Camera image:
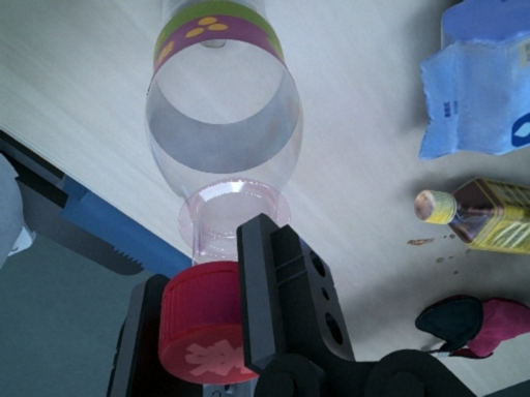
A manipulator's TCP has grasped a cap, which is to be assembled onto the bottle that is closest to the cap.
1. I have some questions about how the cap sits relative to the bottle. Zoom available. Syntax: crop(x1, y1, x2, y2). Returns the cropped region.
crop(120, 150, 330, 360)
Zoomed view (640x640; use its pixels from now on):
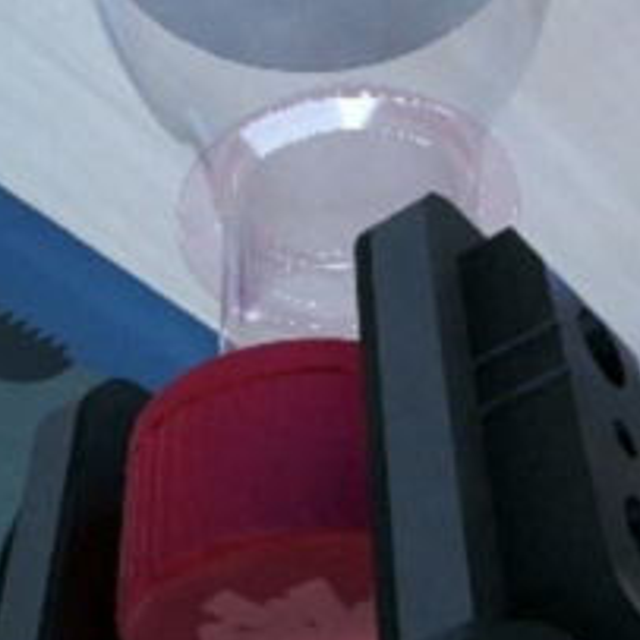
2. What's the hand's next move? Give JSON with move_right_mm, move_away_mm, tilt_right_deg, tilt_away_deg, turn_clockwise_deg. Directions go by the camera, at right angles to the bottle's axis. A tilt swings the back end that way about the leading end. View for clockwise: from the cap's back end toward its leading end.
{"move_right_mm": 5.1, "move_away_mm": -2.4, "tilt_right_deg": 1, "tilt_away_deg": 0, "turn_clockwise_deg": 0}
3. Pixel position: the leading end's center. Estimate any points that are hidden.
(310, 449)
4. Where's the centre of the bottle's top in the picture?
(363, 346)
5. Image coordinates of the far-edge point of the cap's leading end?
(320, 542)
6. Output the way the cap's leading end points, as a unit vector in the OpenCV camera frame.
[-0.10, -0.67, 0.74]
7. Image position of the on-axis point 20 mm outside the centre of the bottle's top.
(383, 553)
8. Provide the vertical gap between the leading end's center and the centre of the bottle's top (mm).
8.4 mm
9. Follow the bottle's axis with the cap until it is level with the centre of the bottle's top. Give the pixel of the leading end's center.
(306, 369)
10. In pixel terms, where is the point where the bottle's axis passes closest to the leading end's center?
(371, 426)
